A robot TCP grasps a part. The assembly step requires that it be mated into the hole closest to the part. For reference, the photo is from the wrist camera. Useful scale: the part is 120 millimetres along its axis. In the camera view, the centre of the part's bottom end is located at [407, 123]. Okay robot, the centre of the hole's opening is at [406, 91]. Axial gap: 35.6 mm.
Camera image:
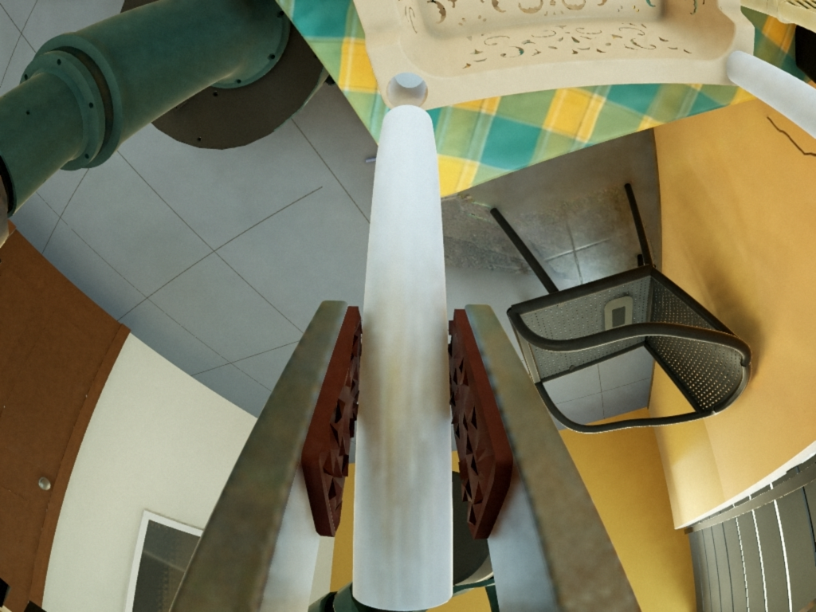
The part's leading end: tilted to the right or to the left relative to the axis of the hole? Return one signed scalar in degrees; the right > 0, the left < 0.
-4

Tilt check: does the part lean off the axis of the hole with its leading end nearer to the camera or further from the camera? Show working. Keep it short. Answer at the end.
If it were straight, the part would be seen about 21° from end-on
It's seen about 37° from end-on
Its rear end leans 37 - 21 = 16° further from the camera, so its leading end points nearer to the camera
Answer: Nearer

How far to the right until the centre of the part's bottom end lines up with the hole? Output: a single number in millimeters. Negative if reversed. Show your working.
Leading end at [407, 123], hole at [406, 91]
Gap along the axis ≈ 35.6 mm
Pushed straight in, it lands at [411, 92]
Its miss has a component of 4.3 px to the right
Scale that way ≈ 2.58 px/mm
Offset = 4.3 / 2.58 = 1.7 mm
Answer: -1.7

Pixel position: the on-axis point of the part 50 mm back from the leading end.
[405, 258]

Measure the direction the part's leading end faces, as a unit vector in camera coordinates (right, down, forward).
[0.01, -0.90, 0.43]

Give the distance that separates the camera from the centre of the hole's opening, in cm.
15.3 cm

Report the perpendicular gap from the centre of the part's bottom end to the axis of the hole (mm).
1.7 mm
